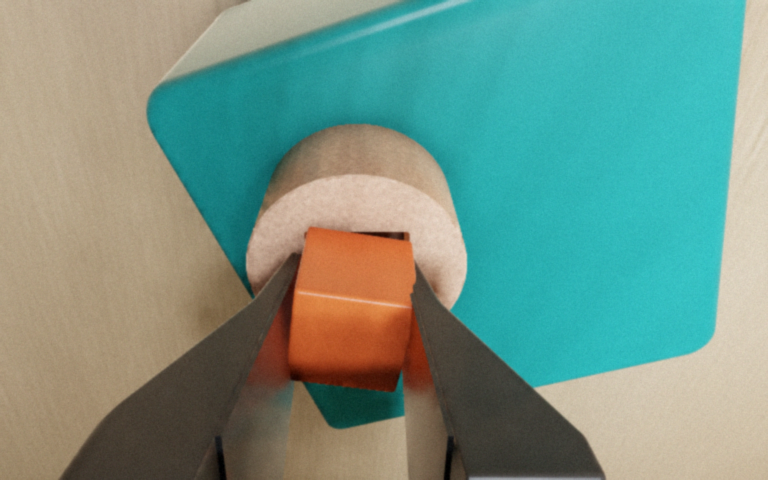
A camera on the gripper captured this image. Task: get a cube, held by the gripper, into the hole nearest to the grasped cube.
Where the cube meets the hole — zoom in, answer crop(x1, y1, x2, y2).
crop(280, 110, 520, 350)
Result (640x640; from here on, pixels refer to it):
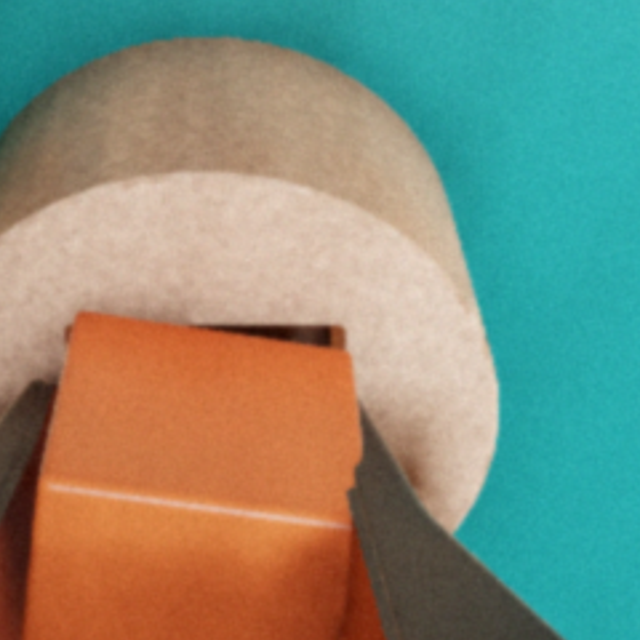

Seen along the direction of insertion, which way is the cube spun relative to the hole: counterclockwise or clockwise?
It's spun clockwise.

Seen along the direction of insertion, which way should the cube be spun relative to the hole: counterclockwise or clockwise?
It should be spun counterclockwise.

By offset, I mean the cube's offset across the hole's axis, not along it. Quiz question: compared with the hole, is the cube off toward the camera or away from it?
Toward it

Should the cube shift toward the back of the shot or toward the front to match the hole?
Toward the back

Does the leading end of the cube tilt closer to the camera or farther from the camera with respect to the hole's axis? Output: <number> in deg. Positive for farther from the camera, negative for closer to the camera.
2.1

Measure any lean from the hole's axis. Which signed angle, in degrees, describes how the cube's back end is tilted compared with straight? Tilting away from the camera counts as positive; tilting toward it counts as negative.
-2.1°
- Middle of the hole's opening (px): (206, 438)
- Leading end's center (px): (194, 440)
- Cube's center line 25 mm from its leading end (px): (184, 596)
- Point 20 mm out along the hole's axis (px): (203, 561)
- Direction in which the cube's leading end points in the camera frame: [-0.01, -0.53, 0.85]
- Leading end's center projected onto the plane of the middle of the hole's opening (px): (195, 427)
